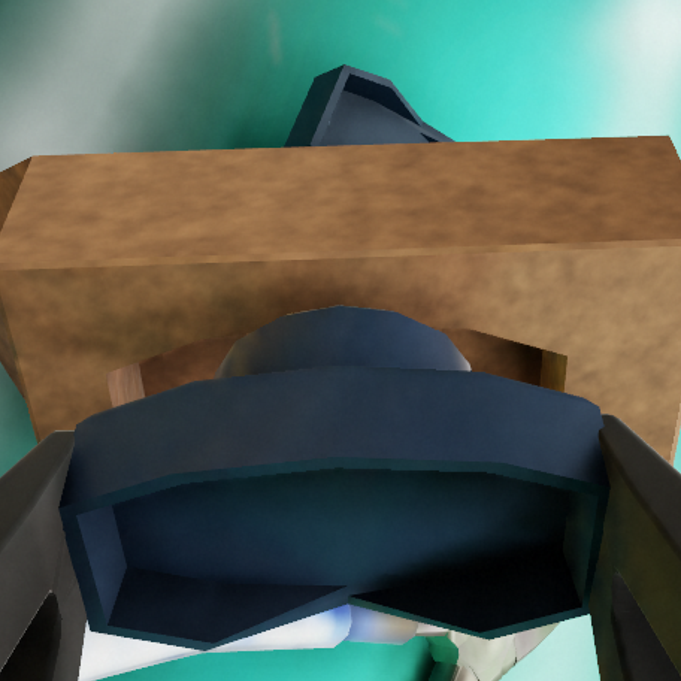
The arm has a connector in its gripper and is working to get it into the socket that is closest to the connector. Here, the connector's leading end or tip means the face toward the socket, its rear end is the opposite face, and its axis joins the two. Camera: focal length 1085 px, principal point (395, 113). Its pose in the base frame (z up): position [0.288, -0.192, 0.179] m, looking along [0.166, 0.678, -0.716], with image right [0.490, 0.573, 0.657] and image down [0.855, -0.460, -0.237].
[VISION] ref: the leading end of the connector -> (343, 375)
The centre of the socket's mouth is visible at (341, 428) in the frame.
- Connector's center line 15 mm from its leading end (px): (342, 487)
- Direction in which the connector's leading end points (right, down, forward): [-0.03, -0.56, 0.83]
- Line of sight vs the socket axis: 49°
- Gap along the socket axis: 6.9 mm
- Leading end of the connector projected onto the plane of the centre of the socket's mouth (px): (343, 332)
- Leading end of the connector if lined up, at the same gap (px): (341, 473)
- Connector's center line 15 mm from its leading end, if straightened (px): (343, 485)
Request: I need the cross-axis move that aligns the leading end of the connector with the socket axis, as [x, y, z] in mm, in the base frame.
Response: [13.1, -0.8, -10.1]
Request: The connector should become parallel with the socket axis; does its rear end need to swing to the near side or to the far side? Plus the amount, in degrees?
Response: 1° to the near side
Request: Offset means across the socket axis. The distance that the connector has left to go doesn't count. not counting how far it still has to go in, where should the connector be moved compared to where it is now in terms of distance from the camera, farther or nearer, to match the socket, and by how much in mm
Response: farther, 16.5 mm
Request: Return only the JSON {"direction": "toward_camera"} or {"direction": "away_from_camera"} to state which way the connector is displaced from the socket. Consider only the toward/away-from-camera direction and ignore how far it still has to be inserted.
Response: {"direction": "toward_camera"}
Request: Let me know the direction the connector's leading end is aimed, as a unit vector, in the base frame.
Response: [-0.36, 0.80, -0.48]
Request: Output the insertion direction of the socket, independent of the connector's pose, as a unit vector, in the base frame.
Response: [-0.34, 0.79, -0.50]
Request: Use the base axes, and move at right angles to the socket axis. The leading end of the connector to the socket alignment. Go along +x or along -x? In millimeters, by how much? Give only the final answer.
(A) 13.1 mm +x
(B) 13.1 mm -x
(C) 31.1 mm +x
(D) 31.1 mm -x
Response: A
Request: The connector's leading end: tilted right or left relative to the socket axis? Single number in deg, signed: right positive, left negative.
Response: 0
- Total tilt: 2°
